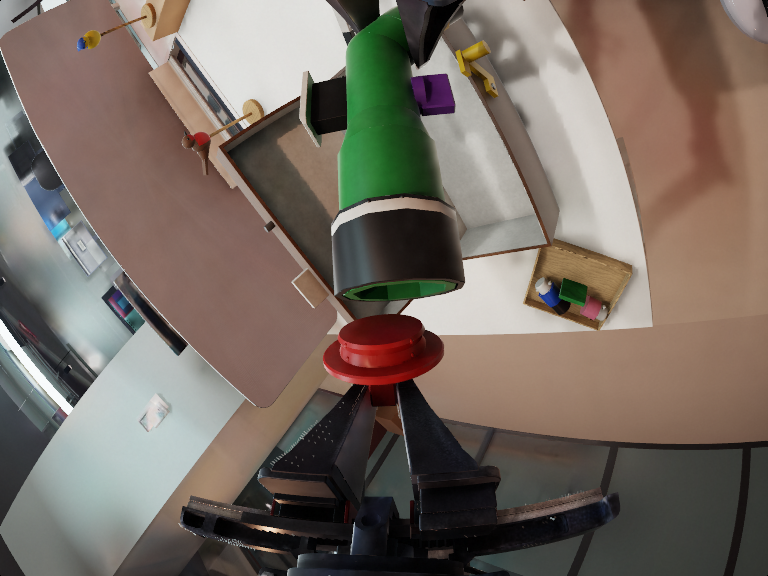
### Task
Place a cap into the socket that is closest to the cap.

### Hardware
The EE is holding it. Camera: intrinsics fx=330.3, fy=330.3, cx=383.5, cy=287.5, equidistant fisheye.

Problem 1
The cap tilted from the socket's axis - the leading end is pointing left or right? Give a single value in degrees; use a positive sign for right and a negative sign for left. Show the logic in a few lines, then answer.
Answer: Leading end at (380, 327)
30 mm back along its center line: (387, 383)
If it were straight, that would be at (385, 391)
The difference has a component of 1.4 px right
At about 2.08 px/mm, that's 1.4 / 2.08 = 0.7 mm
Its rear end leans asin(0.7 / 30) = 1° that way, so its leading end points left
Answer: -1
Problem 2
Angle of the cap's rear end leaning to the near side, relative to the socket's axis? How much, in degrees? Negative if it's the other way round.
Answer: -24
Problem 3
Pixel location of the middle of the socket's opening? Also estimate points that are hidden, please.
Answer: (400, 292)
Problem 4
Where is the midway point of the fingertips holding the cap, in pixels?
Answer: (387, 365)
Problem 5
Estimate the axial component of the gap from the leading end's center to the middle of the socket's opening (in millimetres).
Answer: 16.0 mm
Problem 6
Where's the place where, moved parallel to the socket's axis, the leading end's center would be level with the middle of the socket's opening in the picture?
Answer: (377, 294)
